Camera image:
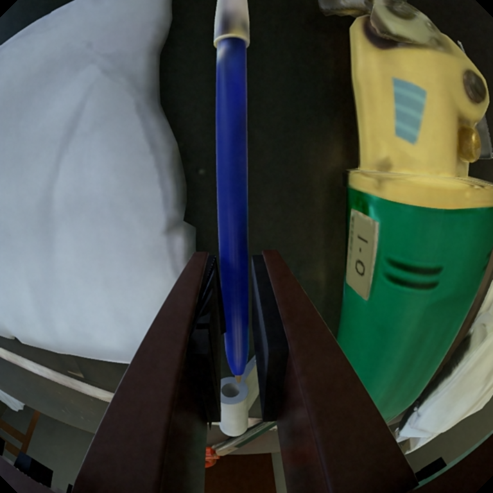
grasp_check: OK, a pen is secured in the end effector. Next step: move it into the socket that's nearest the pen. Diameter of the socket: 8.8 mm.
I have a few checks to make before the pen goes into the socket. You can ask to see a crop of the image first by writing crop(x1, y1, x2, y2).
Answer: crop(170, 340, 310, 480)
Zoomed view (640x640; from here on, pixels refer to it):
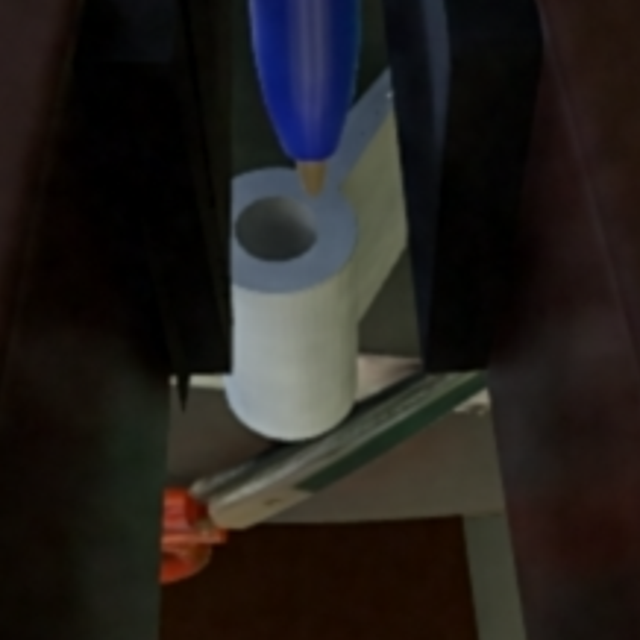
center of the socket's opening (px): [276, 228]
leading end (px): [313, 199]
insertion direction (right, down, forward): [0.00, 0.94, 0.35]
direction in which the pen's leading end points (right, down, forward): [0.01, 0.96, 0.30]
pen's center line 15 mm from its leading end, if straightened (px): [309, 93]
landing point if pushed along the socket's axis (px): [317, 293]
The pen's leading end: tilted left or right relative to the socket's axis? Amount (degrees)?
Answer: right, 0.2 degrees
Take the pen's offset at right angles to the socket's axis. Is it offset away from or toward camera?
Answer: Toward
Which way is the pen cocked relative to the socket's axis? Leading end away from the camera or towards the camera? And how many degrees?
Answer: towards, 3.5 degrees
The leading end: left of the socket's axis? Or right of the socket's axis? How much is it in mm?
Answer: right, 3.7 mm
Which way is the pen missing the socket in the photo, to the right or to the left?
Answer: It's missing it to the right.
